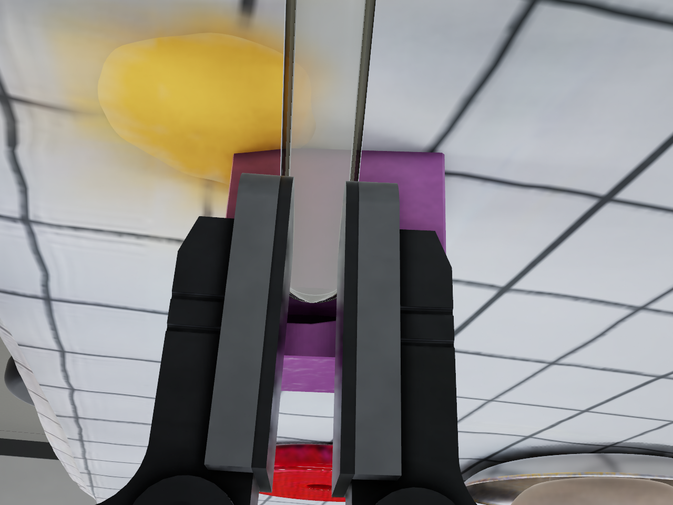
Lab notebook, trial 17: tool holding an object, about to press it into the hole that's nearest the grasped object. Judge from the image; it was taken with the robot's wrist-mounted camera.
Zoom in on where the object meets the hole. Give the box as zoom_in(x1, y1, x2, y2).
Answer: zoom_in(190, 140, 420, 370)
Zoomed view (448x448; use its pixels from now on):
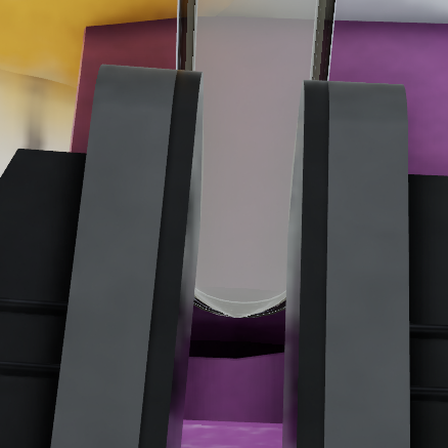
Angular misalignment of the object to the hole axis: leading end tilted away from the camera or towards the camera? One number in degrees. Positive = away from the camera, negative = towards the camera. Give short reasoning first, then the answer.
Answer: Leading end at [237, 315]
30 mm back along its center line: [253, 64]
If it were straight, that would be at [218, 140]
The difference has a component of 76.7 px away from the camera
At about 12.96 px/mm, that's 76.7 / 12.96 = 5.9 mm
Its tail end leans asin(5.9 / 30) = 11° that way, so its leading end points towards the camera
Answer: -11
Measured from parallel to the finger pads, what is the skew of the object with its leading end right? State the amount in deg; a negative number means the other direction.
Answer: 0
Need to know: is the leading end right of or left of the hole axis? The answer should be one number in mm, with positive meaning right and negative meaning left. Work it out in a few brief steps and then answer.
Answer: Leading end at [237, 315], hole at [214, 322]
Gap along the axis ≈ 2.5 mm
Pushed straight in, it lands at [238, 326]
Its miss has a component of 22.9 px right
Scale that way ≈ 11.79 px/mm
Offset = 22.9 / 11.79 = 1.9 mm
Answer: +1.9
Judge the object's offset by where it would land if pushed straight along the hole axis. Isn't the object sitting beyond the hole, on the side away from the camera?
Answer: No
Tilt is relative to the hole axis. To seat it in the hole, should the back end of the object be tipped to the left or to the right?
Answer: left
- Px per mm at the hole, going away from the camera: 10.9
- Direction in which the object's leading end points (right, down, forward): [-0.06, 0.62, 0.79]
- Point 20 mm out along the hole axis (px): [199, 218]
